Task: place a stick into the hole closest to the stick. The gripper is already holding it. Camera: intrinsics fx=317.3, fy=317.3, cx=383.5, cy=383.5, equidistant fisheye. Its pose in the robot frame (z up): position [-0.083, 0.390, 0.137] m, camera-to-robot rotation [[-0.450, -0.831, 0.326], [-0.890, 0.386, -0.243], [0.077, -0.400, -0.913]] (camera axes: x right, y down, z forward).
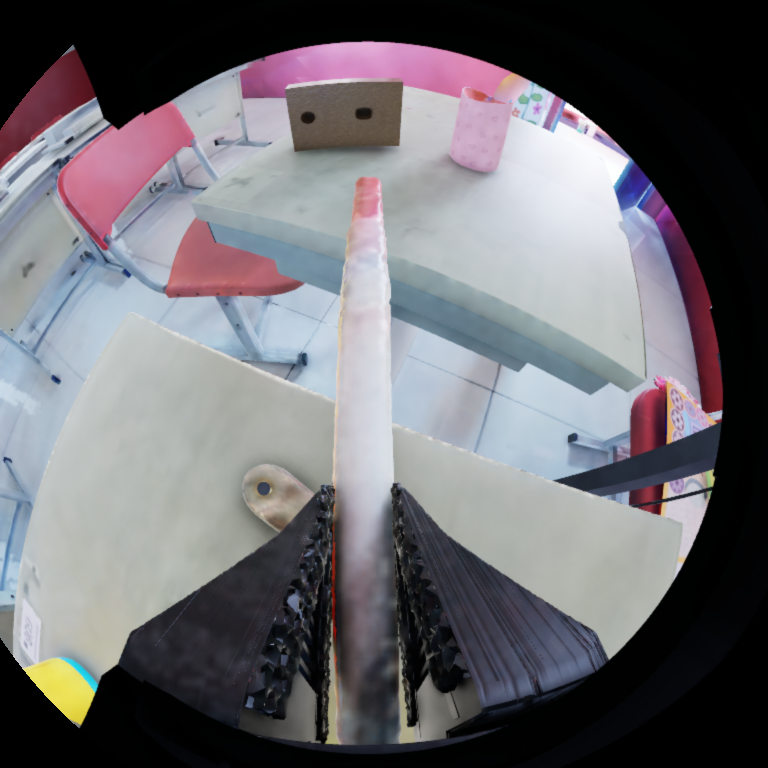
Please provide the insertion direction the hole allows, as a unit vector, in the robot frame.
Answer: [0.92, -0.39, 0.00]
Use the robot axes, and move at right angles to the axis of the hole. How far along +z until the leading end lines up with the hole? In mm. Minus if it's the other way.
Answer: 0.1
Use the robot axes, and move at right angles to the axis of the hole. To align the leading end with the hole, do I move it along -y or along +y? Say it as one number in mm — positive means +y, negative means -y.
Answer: -0.2
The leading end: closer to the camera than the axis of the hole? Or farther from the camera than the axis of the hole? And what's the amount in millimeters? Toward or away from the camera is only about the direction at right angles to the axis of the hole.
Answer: 0.1 mm farther
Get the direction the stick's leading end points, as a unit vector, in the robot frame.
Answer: [0.89, -0.44, -0.11]
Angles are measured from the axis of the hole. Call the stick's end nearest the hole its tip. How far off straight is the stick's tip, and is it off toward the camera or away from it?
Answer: 7°, away from the camera
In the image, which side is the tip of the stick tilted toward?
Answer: Right
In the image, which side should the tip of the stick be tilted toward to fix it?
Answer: Left
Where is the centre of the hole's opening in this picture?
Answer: (363, 113)
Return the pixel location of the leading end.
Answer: (368, 185)
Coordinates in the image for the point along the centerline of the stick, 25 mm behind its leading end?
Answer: (367, 200)
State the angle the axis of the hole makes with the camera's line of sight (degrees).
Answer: 18
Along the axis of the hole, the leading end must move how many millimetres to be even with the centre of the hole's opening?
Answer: Unclear at this size: roughly 175 to 218 mm. A closer look would settle it.
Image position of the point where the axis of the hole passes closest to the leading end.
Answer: (368, 185)
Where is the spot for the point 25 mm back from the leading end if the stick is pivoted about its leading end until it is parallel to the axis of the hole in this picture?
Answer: (369, 203)
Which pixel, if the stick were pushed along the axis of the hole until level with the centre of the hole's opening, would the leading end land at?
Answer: (363, 113)
